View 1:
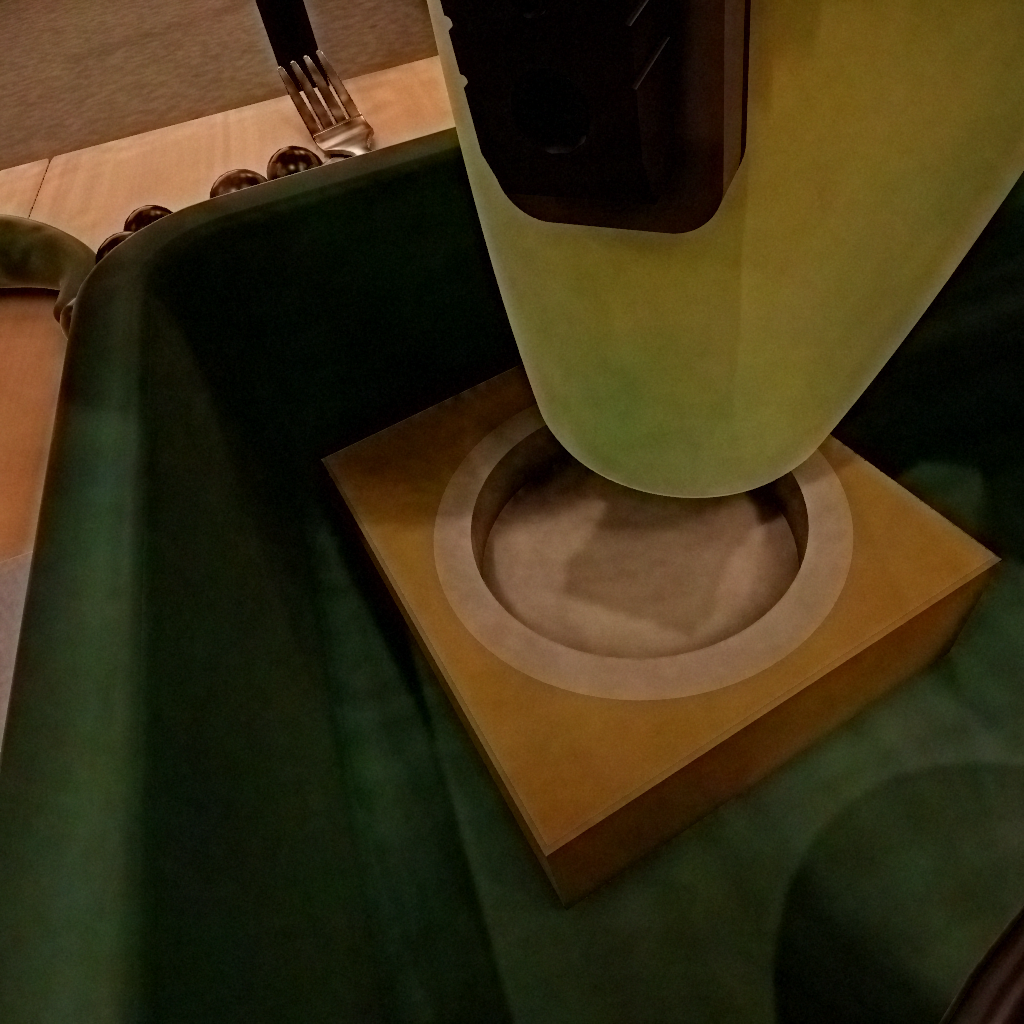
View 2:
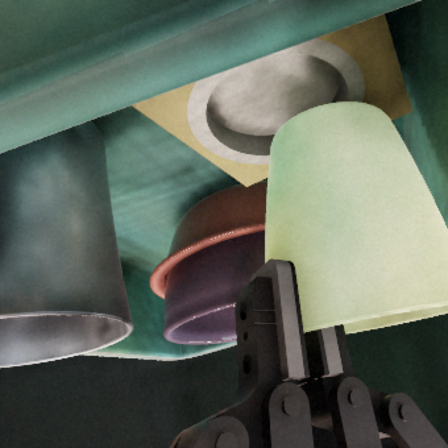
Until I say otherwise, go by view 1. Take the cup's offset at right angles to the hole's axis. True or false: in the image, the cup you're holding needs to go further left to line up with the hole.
True
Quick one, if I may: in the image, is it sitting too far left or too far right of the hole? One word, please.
right
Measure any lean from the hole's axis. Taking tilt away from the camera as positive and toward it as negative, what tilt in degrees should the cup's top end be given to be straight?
+2°
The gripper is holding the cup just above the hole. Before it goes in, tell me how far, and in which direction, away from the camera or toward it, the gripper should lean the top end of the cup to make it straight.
2 degrees, away from the camera
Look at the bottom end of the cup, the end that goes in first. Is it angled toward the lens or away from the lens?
away
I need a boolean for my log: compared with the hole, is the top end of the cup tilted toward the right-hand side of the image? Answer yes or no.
yes
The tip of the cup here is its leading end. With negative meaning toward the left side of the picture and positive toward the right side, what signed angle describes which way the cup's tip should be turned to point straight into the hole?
+6°
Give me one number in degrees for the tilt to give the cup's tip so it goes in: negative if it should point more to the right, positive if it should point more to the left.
-6°
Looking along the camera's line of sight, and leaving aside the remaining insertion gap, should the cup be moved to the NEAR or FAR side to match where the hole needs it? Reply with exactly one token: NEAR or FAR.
NEAR
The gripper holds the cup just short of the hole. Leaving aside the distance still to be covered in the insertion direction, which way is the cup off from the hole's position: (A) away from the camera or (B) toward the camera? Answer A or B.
A
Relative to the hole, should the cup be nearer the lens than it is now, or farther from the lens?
Nearer
